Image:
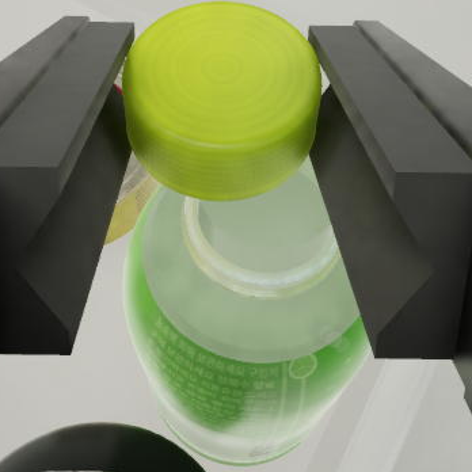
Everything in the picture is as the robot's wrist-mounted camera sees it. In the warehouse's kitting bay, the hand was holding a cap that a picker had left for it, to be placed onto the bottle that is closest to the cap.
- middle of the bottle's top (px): [270, 178]
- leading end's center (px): [221, 120]
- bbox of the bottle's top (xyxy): [196, 116, 345, 248]
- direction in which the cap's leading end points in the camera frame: [-0.01, 0.57, 0.82]
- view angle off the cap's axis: 36.5°

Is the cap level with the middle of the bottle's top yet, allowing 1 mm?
no
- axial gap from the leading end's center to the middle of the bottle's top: 10.9 mm
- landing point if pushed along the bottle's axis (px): [220, 152]

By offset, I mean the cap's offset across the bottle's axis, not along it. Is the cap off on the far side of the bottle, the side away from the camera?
Yes

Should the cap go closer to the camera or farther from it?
Closer

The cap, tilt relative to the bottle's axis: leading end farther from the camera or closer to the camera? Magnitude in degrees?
closer, 5.0°
